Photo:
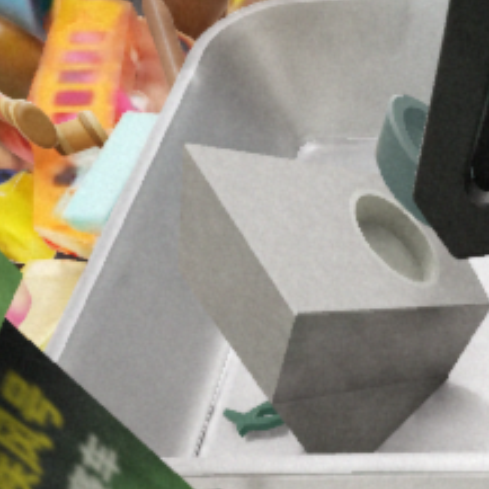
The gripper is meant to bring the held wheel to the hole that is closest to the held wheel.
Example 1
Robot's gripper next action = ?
It's lined up and straight, so slide it straight in.
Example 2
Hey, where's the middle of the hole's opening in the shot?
(397, 239)
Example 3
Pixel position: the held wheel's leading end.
(417, 189)
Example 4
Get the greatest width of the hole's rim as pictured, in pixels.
108 px
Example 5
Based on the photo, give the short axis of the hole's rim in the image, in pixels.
49 px
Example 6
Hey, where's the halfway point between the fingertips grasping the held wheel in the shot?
(446, 205)
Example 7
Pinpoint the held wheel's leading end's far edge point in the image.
(427, 165)
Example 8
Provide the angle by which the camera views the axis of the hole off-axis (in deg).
55°
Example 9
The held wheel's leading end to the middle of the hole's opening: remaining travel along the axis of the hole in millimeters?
14.2 mm
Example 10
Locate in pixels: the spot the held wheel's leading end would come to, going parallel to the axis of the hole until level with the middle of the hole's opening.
(397, 239)
